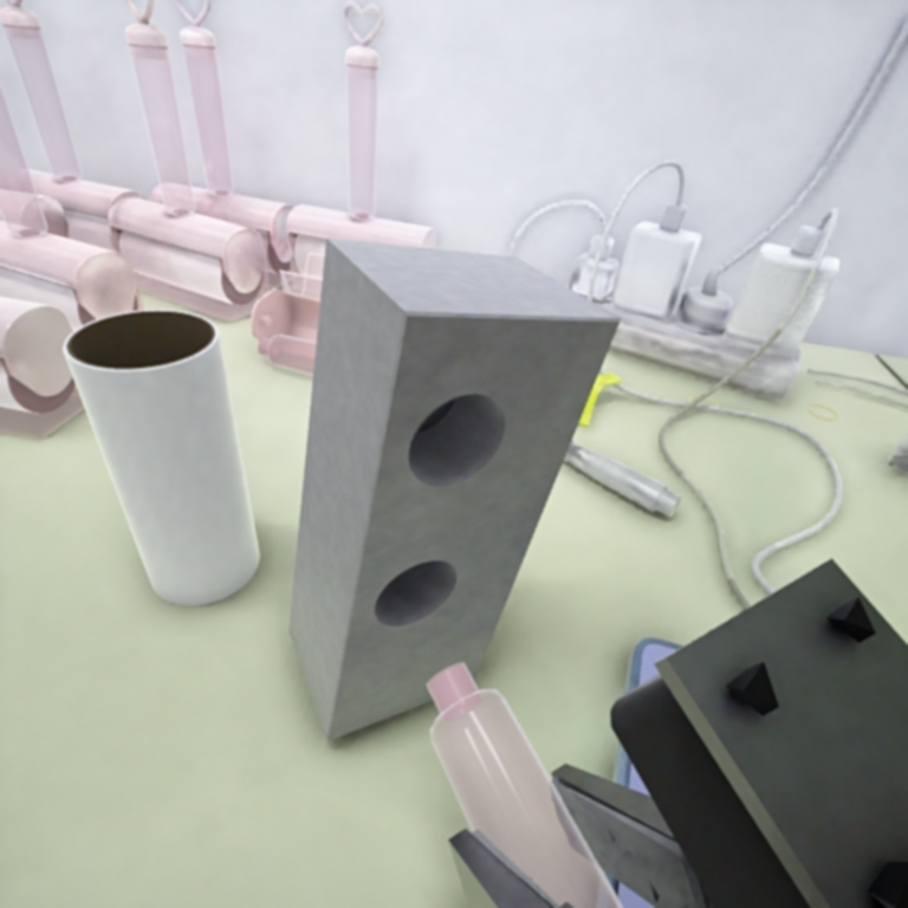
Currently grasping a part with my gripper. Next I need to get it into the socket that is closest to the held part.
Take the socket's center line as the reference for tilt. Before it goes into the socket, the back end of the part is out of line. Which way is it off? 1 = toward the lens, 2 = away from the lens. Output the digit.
2
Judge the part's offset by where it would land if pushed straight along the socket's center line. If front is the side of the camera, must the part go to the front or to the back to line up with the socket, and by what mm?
To the front, 11.2 mm.
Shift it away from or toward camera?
Toward
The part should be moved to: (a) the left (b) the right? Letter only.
b
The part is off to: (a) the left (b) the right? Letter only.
a
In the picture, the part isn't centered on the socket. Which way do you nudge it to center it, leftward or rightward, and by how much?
Rightward, 3.8 mm
